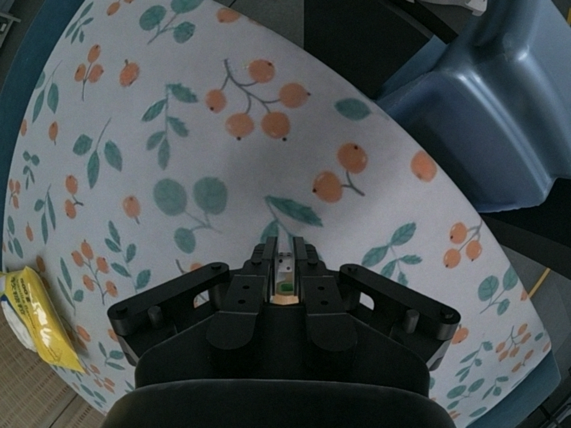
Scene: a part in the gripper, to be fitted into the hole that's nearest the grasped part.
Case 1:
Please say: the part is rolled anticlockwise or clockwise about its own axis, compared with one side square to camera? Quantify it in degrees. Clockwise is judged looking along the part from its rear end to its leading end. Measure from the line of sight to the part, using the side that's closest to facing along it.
Can't tell exactly from this view: somewhere between 11 deg clockwise and 18 deg anticlockwise. A closer look or another angle would help.

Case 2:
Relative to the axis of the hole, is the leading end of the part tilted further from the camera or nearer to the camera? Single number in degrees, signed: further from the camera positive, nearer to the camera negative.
-3

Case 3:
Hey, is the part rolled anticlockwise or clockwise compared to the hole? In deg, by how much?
Can't tell exactly from this view: somewhere between 3 deg clockwise and 26 deg anticlockwise. A closer look or another angle would help.

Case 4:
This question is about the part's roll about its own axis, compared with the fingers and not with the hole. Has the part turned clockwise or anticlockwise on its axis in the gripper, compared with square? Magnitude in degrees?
Hard to tell from this view: probably between 12 deg clockwise and 17 deg anticlockwise. I'd look again from closer, or from another side.

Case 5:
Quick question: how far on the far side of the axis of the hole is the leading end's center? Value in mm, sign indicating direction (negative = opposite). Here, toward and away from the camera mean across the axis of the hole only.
-5

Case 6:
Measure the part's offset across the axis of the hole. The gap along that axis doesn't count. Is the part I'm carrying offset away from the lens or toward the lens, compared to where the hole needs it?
It's offset toward the lens.
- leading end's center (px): (284, 269)
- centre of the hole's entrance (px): (288, 287)
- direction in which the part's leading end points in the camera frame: [-0.01, 0.99, 0.13]
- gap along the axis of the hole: 16 mm
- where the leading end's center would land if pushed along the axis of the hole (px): (286, 290)
